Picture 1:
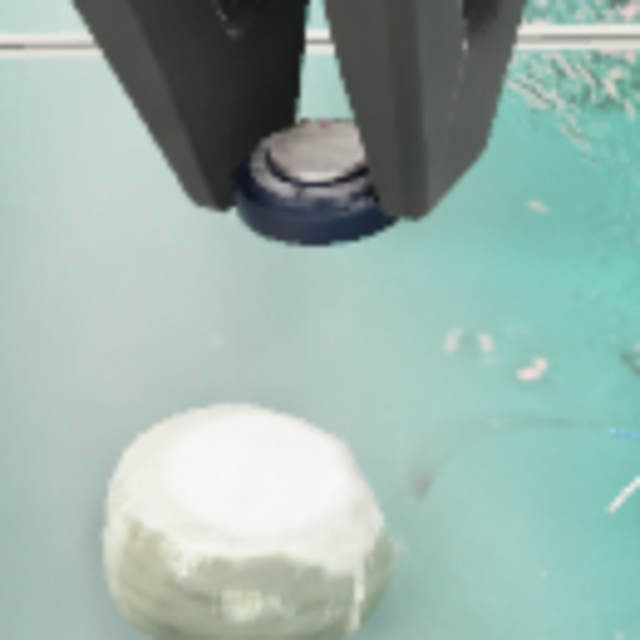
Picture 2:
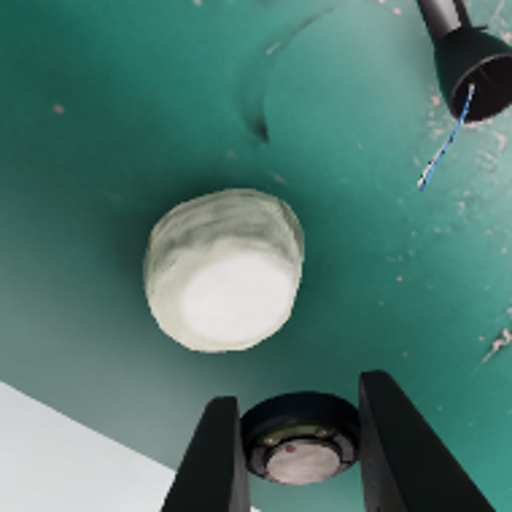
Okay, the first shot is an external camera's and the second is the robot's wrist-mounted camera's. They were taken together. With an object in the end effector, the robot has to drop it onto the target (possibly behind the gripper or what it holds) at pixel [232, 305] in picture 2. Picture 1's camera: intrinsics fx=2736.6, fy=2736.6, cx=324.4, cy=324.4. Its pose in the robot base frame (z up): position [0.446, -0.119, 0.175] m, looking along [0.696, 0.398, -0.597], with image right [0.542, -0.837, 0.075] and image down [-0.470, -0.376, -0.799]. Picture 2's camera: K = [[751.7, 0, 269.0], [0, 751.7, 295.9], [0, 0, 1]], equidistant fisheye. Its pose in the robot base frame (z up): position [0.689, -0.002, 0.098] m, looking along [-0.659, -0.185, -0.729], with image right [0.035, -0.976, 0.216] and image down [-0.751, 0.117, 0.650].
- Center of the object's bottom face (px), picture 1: [325, 196]
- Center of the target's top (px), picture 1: [246, 471]
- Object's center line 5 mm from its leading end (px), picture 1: [320, 146]
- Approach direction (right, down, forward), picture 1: [-0.07, 0.80, 0.60]
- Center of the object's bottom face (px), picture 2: [300, 431]
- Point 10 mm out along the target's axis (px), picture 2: [244, 351]
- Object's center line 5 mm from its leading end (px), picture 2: [303, 465]
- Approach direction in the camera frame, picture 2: [-0.22, -0.65, 0.73]
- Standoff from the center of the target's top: 29.4 mm
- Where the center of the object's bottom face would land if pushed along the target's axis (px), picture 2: [252, 279]
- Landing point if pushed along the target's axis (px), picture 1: [302, 458]
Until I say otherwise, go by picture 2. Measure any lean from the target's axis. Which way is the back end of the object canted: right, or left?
It's canted left.
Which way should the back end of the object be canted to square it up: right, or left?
It should be canted right.
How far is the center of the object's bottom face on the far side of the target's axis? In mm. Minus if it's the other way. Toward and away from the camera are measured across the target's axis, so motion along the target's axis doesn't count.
-3.9
